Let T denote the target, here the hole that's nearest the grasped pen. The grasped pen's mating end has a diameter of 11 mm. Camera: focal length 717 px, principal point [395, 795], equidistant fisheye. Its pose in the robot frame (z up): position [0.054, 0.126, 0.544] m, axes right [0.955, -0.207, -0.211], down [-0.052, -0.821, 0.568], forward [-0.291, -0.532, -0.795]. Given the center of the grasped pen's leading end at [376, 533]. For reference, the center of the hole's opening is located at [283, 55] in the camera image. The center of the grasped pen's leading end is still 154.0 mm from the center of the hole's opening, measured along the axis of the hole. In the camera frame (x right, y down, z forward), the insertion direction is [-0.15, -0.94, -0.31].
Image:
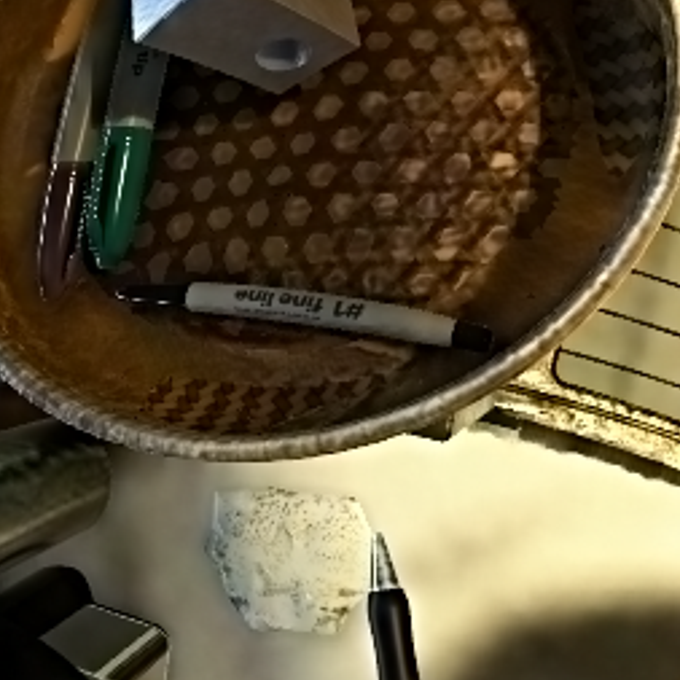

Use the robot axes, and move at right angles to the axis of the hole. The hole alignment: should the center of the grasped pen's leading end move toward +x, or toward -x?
-x
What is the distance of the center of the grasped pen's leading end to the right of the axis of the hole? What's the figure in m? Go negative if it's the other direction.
0.0046
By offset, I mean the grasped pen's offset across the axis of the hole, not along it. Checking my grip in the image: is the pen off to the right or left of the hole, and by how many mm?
Right, 4.6 mm
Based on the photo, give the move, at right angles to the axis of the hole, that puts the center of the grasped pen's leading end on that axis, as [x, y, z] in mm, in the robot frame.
[-3.4, 1.2, 4.4]
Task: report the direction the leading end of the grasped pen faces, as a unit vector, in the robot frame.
[-0.02, 0.95, -0.30]
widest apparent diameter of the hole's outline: 56 px
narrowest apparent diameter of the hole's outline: 31 px
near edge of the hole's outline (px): [281, 39]
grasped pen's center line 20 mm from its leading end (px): [388, 609]
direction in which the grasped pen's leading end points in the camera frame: [-0.15, -0.95, -0.26]
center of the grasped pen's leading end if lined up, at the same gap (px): [358, 535]
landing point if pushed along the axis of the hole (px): [300, 59]
